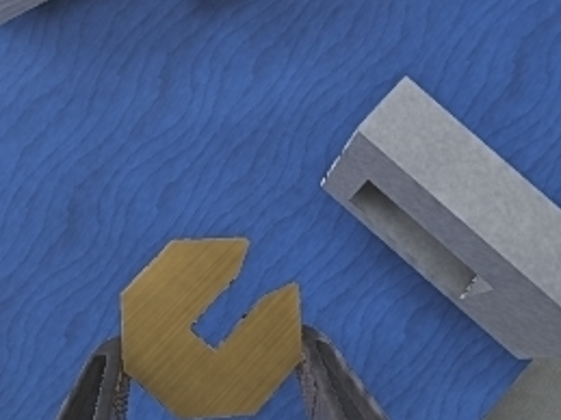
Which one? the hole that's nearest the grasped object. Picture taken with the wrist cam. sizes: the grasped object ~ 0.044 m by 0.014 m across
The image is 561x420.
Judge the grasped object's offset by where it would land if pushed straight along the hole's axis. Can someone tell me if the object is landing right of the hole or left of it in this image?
It's landing left of it.

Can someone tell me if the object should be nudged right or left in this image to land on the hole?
It should be nudged right.

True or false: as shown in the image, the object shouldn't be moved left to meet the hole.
True

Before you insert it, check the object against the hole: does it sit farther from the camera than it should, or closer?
Closer

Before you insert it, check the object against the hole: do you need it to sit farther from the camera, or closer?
Farther

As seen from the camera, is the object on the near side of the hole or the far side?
near

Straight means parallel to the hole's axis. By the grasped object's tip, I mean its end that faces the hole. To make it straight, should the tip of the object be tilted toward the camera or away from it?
The tip should be tilted 5° away from the camera.

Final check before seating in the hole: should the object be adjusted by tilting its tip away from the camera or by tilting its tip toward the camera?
It should be adjusted by tilting its tip 5° away from the camera.
